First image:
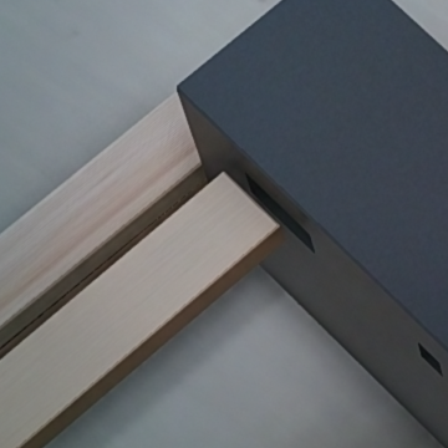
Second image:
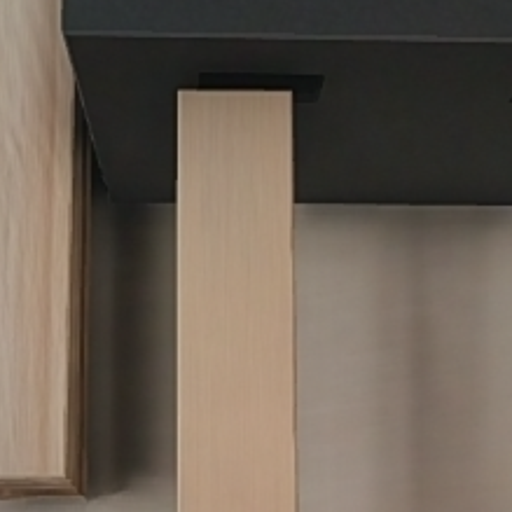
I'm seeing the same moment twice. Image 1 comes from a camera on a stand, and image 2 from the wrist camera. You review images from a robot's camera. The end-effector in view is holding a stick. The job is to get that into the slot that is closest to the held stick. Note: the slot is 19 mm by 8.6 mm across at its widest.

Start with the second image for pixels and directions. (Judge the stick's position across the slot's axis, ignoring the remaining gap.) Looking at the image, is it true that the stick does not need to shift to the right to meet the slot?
No
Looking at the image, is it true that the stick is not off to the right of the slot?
Yes
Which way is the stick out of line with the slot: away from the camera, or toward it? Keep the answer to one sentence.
It is out of line toward the camera.
